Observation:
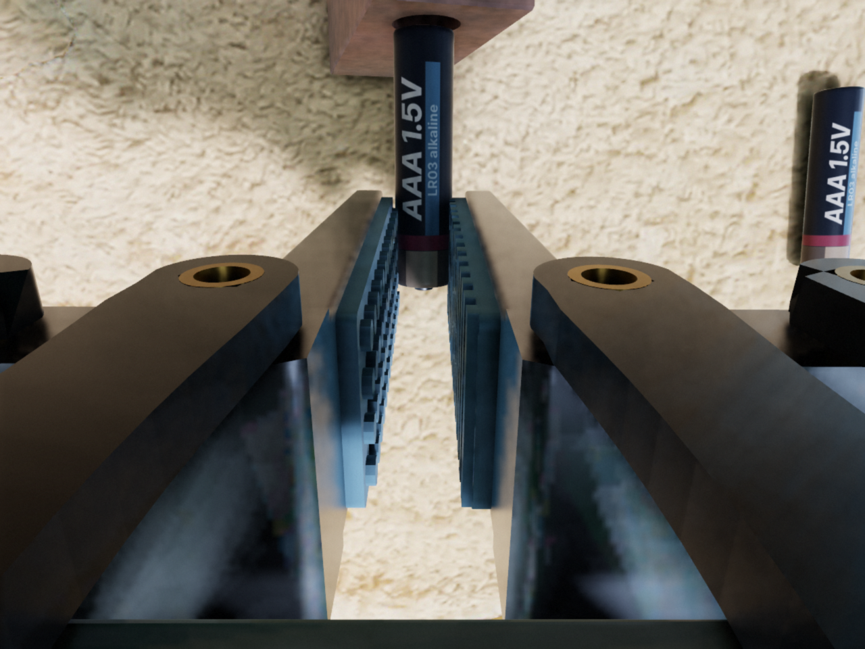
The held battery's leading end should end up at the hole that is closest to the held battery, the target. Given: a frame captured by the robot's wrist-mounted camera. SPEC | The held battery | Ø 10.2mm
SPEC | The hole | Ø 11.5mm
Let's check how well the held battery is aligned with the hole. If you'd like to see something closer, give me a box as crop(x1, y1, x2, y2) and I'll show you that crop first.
crop(210, 0, 550, 340)
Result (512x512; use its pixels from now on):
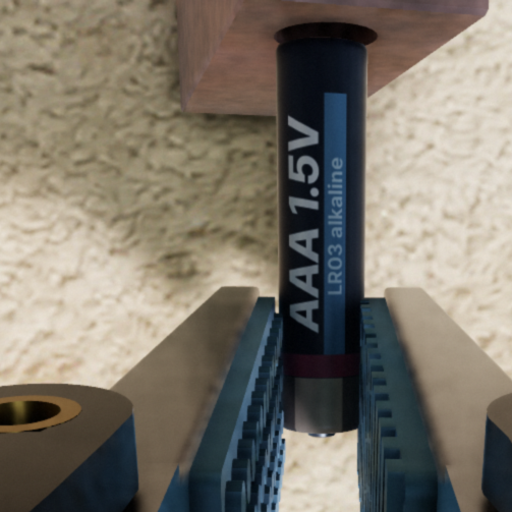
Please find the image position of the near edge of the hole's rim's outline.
(325, 21)
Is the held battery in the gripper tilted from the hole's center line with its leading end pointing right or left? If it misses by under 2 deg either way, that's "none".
none
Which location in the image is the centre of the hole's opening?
(325, 37)
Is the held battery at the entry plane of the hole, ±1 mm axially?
yes
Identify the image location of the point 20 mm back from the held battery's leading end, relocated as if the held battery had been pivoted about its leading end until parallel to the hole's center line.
(323, 230)
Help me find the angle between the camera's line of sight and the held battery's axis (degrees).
79
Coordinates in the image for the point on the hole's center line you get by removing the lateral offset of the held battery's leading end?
(325, 44)
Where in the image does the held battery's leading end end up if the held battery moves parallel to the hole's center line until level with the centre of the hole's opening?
(321, 36)
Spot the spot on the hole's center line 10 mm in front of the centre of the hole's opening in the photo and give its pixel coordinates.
(326, 132)
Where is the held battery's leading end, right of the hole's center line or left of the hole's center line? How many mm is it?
0.5 mm left
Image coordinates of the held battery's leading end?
(321, 44)
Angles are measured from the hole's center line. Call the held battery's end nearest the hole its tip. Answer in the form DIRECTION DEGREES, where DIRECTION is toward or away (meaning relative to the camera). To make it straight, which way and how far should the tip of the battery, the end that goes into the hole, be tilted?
away 3
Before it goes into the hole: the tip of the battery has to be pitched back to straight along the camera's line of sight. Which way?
Away from the lens
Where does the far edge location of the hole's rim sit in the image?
(325, 50)
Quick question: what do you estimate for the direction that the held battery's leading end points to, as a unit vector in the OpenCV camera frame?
[0.00, -0.97, -0.26]
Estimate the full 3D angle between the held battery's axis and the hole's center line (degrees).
3
